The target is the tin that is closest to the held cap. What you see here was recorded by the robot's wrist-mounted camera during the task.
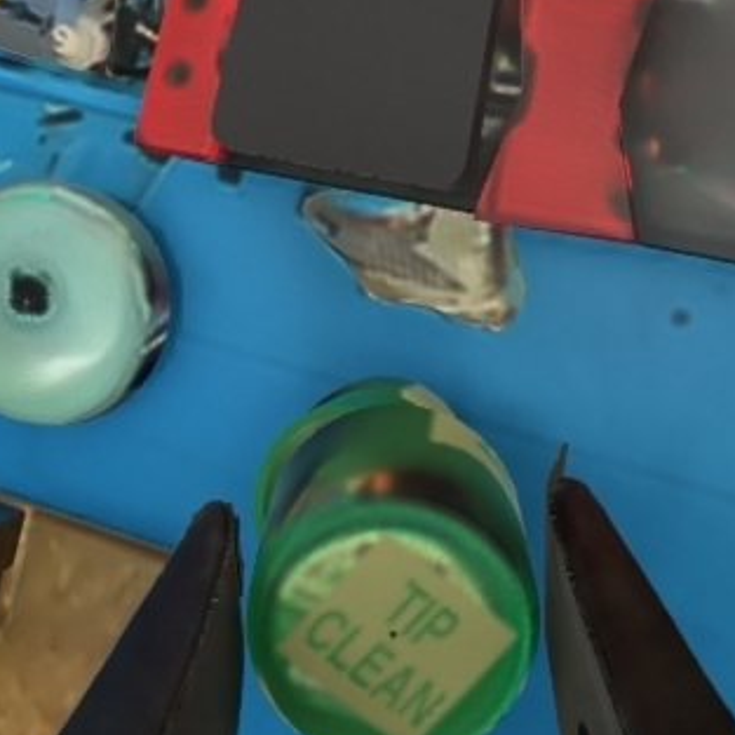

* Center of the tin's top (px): [343, 510]
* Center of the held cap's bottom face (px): [394, 529]
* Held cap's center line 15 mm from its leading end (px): [393, 619]
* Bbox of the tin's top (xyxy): [253, 405, 438, 622]
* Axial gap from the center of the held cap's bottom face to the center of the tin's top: 14.3 mm
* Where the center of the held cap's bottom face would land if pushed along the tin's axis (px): [422, 496]
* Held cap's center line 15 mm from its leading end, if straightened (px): [356, 576]
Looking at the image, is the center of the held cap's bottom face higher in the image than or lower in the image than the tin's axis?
Higher
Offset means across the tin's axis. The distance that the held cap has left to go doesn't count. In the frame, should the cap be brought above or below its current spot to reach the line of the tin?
Below
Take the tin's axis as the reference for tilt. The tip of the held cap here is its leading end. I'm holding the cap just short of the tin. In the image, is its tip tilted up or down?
Up
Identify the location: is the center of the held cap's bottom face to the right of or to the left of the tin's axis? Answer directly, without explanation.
Right
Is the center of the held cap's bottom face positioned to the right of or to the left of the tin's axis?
Right
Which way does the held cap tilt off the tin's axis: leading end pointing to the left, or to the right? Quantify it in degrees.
Left, 14°
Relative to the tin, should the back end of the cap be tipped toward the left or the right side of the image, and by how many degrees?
Toward the left side, 14 degrees
